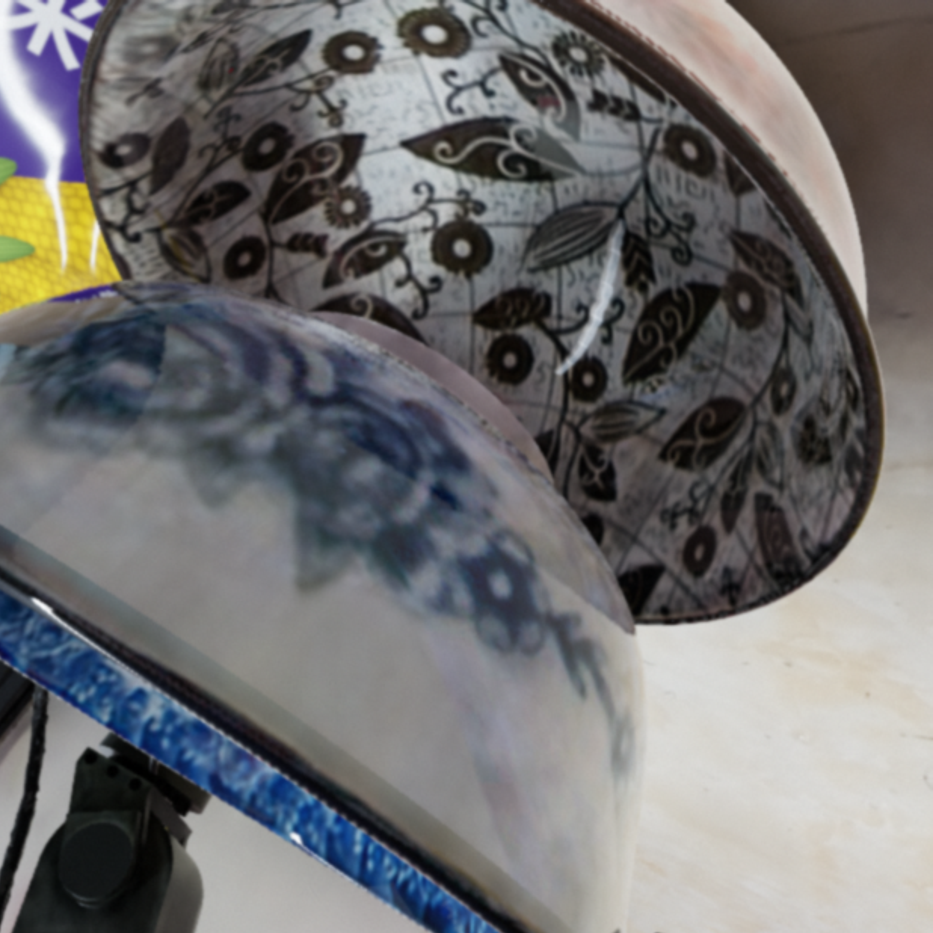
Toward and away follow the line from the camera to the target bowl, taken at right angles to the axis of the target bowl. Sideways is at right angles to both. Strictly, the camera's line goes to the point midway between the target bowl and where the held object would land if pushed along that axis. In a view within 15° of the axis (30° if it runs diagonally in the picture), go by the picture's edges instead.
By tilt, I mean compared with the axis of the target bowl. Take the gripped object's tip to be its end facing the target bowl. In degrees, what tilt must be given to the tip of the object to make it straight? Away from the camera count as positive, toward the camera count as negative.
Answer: +6°
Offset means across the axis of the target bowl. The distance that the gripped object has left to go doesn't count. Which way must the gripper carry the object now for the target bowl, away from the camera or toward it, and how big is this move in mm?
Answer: Toward the camera, 10.8 mm.
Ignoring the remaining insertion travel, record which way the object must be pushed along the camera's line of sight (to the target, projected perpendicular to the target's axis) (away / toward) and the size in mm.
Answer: Toward, 10.8 mm
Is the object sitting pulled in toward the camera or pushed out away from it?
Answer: Pushed out away from the camera, 10.8 mm.
